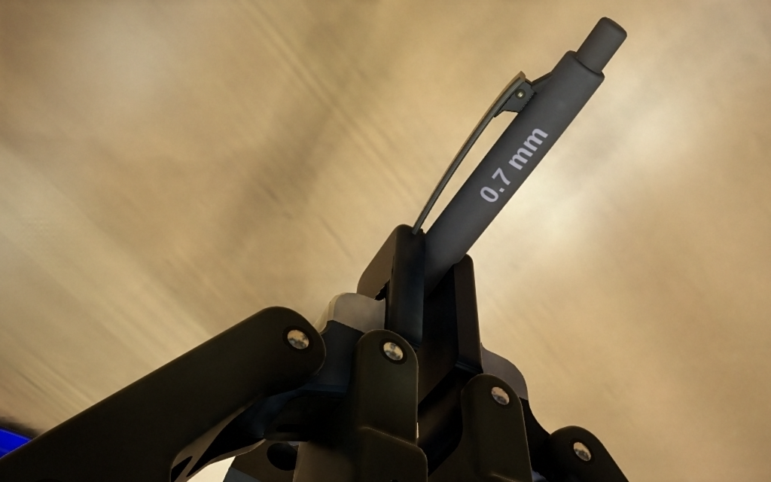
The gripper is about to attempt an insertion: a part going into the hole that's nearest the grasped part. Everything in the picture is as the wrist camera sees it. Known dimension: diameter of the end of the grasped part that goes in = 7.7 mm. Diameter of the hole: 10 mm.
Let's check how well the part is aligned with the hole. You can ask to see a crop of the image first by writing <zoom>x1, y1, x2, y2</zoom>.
<zoom>240, 382, 340, 482</zoom>
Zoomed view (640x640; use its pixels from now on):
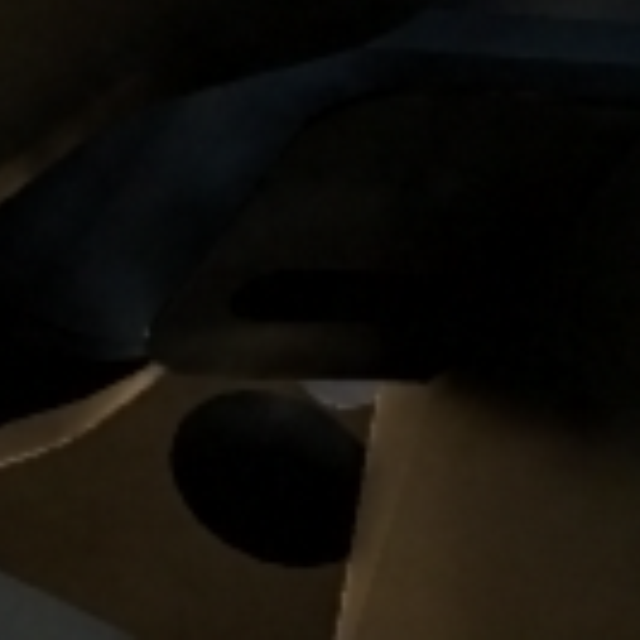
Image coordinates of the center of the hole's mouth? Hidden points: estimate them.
(277, 477)
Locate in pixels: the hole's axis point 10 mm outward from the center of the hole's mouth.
(354, 321)
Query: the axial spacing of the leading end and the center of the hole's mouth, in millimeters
6.8 mm
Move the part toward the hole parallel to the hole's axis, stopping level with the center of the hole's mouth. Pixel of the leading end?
(279, 478)
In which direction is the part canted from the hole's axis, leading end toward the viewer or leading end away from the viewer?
away
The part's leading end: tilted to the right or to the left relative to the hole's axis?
left
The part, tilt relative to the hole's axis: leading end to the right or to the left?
left
